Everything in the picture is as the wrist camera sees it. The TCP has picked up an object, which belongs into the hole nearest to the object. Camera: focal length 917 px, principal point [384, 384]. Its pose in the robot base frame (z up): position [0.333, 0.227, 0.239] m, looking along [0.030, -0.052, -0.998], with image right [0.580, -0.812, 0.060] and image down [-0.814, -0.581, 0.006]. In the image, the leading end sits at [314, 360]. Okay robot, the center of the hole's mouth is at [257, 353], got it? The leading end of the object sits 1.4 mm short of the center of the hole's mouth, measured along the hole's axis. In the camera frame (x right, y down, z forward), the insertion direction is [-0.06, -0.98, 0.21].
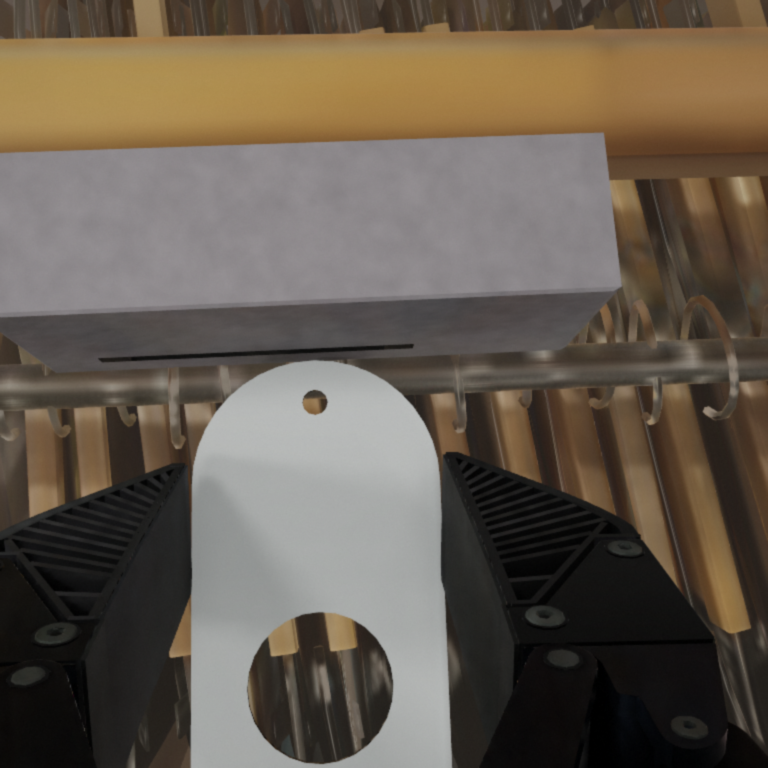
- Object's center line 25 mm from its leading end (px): [316, 482]
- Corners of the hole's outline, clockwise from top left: [127, 357], [384, 345], [384, 349], [131, 360]
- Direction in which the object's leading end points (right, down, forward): [-0.03, -0.99, 0.17]
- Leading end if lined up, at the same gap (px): [258, 360]
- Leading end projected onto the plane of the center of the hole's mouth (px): [314, 354]

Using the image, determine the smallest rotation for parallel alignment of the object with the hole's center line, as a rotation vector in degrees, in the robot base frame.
[-1, 2, 1]

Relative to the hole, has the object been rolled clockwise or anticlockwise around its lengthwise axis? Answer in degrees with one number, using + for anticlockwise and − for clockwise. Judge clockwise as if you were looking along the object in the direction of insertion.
0.4

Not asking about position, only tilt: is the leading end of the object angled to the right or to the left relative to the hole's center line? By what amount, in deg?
1.2° right

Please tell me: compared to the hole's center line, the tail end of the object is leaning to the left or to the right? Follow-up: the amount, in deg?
1.2° left

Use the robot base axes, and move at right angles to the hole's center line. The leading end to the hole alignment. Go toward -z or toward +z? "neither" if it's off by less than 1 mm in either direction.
+z

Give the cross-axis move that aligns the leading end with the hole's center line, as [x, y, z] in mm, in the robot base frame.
[-6.5, 9.3, 2.8]

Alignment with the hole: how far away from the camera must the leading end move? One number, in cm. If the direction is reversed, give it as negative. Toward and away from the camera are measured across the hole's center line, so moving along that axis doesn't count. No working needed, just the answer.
-0.2

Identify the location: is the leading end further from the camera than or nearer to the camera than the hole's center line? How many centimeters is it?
0.2 cm further

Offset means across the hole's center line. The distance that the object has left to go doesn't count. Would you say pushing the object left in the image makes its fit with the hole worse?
No

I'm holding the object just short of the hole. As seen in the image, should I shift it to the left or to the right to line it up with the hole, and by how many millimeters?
To the left, 11 mm

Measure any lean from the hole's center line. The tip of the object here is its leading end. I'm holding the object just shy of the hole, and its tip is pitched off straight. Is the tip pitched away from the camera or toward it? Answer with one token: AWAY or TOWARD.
TOWARD

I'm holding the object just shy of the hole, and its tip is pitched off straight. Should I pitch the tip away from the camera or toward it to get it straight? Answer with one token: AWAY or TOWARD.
AWAY
